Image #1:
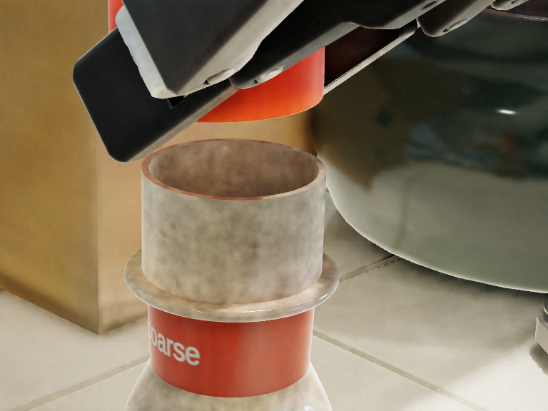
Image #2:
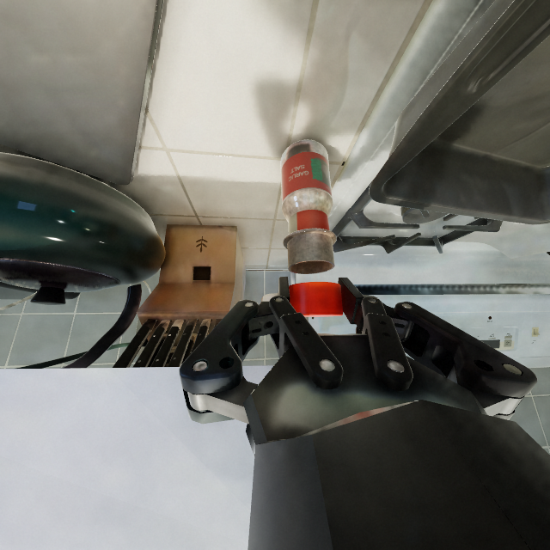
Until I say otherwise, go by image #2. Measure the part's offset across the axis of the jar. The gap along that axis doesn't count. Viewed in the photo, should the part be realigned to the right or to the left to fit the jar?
Left
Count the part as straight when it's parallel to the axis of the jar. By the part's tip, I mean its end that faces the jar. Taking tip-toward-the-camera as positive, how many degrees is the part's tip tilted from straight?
2 degrees
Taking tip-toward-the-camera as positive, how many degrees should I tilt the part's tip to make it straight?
-2 degrees
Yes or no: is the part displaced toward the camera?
No
